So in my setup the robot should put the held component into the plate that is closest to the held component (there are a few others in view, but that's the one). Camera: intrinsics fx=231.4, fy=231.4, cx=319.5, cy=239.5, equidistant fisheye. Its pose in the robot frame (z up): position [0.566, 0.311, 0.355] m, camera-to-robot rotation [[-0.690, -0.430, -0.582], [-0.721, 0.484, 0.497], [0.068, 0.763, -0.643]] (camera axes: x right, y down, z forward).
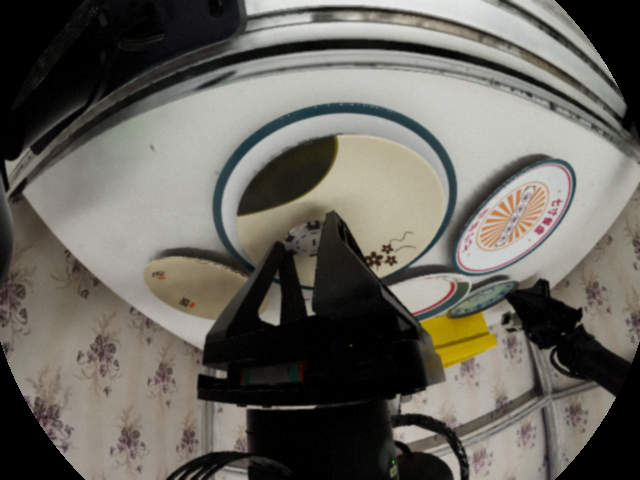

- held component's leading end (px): (313, 238)
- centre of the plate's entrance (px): (345, 235)
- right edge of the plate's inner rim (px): (438, 223)
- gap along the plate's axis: 9.2 mm
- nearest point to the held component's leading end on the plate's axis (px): (347, 245)
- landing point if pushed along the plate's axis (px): (312, 228)

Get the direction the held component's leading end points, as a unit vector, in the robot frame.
[0.19, -0.02, -0.98]

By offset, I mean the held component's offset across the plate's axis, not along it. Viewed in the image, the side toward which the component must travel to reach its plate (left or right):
Right

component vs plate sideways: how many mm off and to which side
22.2 mm, left

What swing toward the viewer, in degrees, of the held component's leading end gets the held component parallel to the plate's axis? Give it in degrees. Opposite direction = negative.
-9

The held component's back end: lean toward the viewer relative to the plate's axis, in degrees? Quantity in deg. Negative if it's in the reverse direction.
-9

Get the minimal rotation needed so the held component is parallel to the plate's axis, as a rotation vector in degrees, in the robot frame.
[1, 11, 0]

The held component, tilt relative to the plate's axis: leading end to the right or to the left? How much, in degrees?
left, 6°

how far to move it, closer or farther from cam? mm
farther, 11.5 mm
